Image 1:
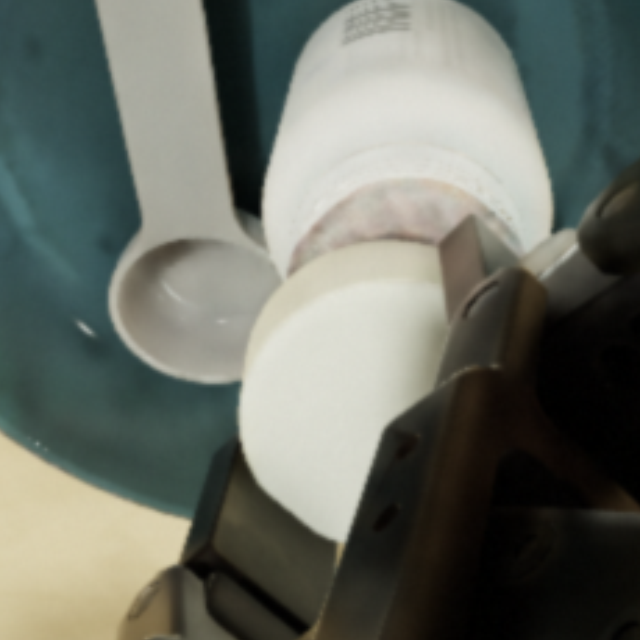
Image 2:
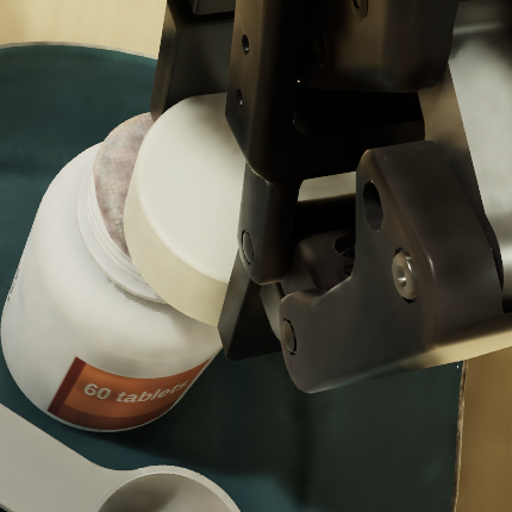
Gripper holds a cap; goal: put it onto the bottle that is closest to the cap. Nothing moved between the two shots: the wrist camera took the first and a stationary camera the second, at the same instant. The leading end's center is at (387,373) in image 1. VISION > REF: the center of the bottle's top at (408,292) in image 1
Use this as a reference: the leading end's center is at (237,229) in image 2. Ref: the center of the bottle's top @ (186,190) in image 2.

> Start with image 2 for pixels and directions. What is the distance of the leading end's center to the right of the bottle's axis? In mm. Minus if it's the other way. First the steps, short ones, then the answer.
Leading end at (237,229), bottle at (186,190)
Gap along the axis ≈ 3.9 mm
Pushed straight on, it lands at (231,237)
Its miss has a component of 46.2 px right
Scale that way ≈ 4.98 px/mm
Offset = 46.2 / 4.98 = 9.3 mm
Answer: +9.3

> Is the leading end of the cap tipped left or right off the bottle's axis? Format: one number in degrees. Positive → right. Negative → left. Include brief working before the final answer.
Leading end at (237,229)
10 mm back along its center line: (247,201)
If it were straight, that would be at (252,207)
The difference has a component of 4.4 px left
At about 5.19 px/mm, that's 4.4 / 5.19 = 0.8 mm
Its tail end leans asin(0.8 / 10) = 5° that way, so its leading end points right
Answer: +5

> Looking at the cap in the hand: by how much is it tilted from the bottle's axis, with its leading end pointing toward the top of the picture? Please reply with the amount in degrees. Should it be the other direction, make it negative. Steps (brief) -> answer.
Leading end at (237,229)
10 mm back along its center line: (247,201)
If it were straight, that would be at (252,207)
The difference has a component of 4.9 px toward the top of the picture
At about 4.79 px/mm, that's 4.9 / 4.79 = 1.0 mm
Its tail end leans asin(1.0 / 10) = 6° that way, so its leading end points toward the bottom of the picture
Answer: -6

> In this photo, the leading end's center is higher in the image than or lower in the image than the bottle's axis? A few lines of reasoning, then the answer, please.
Leading end at (237,229), bottle at (186,190)
Gap along the axis ≈ 3.9 mm
Pushed straight on, it lands at (231,237)
Its miss has a component of 40.1 px toward the bottom of the picture
Scale that way ≈ 4.58 px/mm
Offset = 40.1 / 4.58 = 8.8 mm
Answer: lower
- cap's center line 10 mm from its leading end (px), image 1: (390,402)
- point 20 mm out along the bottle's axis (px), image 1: (410,360)
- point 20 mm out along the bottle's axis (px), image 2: (213,143)
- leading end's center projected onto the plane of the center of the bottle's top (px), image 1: (387,360)

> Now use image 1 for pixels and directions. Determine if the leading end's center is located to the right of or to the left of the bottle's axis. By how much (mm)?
3.3 mm left

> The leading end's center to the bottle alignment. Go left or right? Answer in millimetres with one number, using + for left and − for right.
-3.3
